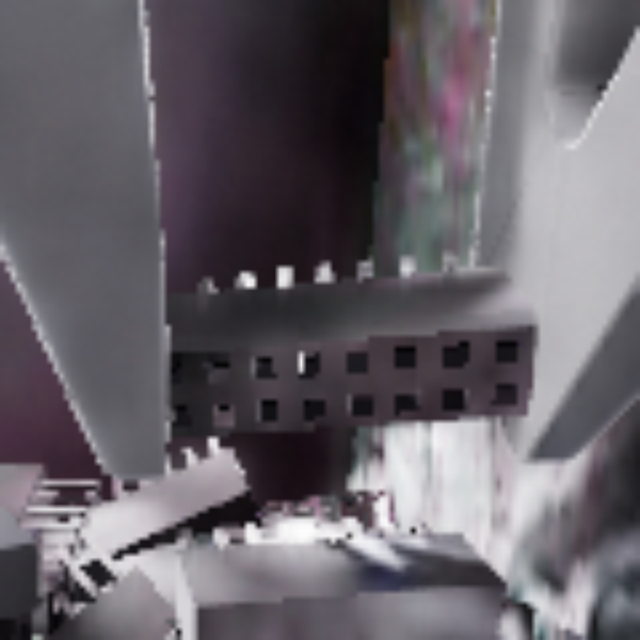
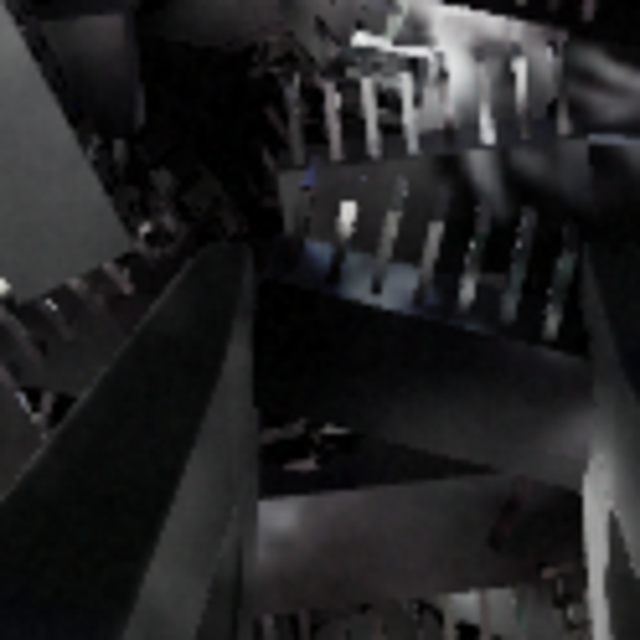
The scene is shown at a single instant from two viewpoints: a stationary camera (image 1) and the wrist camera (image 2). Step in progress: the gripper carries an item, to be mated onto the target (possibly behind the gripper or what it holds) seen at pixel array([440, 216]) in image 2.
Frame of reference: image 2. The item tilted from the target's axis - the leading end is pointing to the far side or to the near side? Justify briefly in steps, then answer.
Leading end at (441, 295)
10 mm back along its center line: (422, 396)
If it were straight, that would be at (450, 372)
The difference has a component of 22.1 px to the far side
At about 17.53 px/mm, that's 22.1 / 17.53 = 1.3 mm
Its tail end leans asin(1.3 / 10) = 7° that way, so its leading end points to the near side
Final answer: near side

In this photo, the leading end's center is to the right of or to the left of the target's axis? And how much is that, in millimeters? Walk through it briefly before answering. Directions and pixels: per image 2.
Leading end at (441, 295), target at (440, 216)
Gap along the axis ≈ 12.9 mm
Pushed straight on, it lands at (433, 215)
Its miss has a component of 7.0 px left
Scale that way ≈ 15.09 px/mm
Offset = 7.0 / 15.09 = 0.5 mm
Final answer: left, 0.5 mm

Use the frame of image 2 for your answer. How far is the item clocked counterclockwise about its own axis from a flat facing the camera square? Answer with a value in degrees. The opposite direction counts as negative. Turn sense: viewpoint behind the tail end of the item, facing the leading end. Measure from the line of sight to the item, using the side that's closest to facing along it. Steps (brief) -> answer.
Across its leading end, its midline runs from (273, 253) to (611, 338)
Square to the camera, that would run from (272, 259) to (612, 333)
So it's rolled about 2° clockwise
Final answer: -2

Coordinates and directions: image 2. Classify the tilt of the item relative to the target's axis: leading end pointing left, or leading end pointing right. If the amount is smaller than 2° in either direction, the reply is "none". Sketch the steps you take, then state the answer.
Leading end at (441, 295)
10 mm back along its center line: (422, 396)
If it were straight, that would be at (450, 372)
The difference has a component of 30.5 px left
At about 18.47 px/mm, that's 30.5 / 18.47 = 1.7 mm
Its tail end leans asin(1.7 / 10) = 10° that way, so its leading end points right
Final answer: right

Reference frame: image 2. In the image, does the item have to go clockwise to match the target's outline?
No.

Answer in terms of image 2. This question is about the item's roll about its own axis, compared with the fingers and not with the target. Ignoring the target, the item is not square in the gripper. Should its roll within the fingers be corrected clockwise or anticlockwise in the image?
Anticlockwise

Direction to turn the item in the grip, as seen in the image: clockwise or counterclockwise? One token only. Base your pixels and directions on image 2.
counterclockwise
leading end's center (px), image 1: (343, 372)
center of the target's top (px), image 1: (336, 566)
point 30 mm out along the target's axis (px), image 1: (378, 38)
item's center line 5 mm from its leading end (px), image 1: (339, 289)
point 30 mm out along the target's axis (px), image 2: (466, 439)
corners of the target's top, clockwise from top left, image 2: (276, 171), (589, 135), (601, 261), (292, 297)
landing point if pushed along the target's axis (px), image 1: (329, 565)

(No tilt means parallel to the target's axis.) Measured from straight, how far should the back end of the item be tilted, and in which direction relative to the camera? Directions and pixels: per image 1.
10°, away from the camera

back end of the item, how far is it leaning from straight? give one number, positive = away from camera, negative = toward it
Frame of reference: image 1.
-10°
